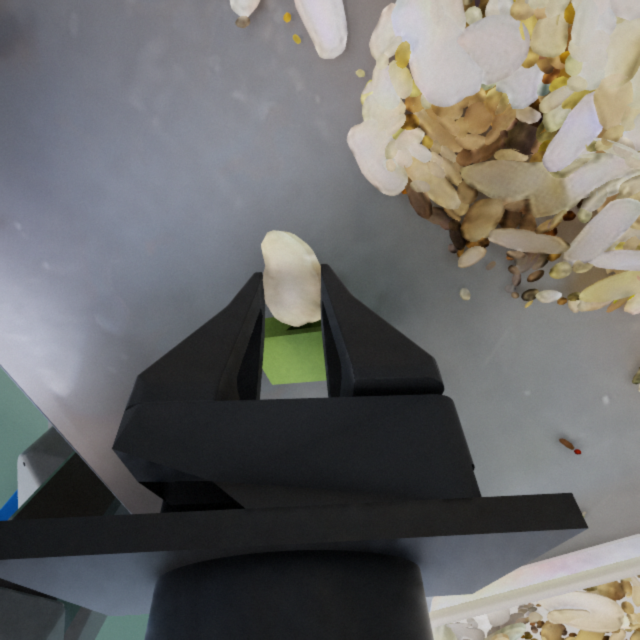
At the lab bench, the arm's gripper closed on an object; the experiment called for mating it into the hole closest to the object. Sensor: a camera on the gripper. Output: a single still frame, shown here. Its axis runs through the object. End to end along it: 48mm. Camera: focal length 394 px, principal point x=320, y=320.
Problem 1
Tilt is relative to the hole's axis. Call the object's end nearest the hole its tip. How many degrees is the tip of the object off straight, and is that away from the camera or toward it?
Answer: 6°, away from the camera
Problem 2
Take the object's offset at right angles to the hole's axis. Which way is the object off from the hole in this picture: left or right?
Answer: left
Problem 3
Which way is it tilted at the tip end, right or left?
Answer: left
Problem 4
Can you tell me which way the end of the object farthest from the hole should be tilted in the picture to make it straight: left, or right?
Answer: Left
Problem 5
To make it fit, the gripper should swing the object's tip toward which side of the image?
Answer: Right
